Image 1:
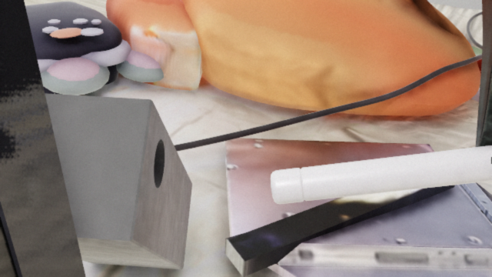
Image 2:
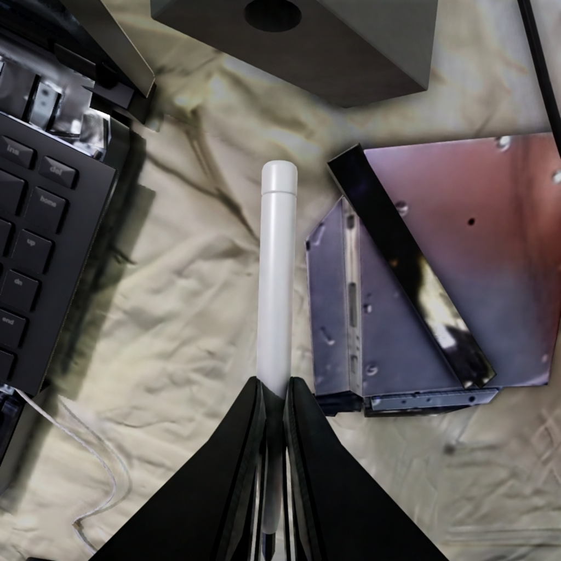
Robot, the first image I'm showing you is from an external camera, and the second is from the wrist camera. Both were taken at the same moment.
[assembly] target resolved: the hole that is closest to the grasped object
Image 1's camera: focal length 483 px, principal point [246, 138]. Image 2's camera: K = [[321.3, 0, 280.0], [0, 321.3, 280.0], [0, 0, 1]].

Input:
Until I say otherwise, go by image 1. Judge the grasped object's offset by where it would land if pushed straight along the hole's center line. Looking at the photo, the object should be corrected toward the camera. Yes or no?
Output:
Yes
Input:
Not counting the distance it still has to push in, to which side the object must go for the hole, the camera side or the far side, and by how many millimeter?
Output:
To the camera side, 6.7 mm.
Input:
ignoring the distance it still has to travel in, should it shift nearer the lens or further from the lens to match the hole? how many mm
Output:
nearer the lens, 6.7 mm
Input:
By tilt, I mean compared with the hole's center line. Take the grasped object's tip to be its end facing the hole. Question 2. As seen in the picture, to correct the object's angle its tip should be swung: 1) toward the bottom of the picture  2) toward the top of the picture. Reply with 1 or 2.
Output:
2
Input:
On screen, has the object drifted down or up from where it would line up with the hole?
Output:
Down
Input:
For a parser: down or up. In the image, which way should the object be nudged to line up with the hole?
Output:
up
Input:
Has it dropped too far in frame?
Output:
Yes
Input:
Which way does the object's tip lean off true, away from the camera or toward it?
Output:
Away
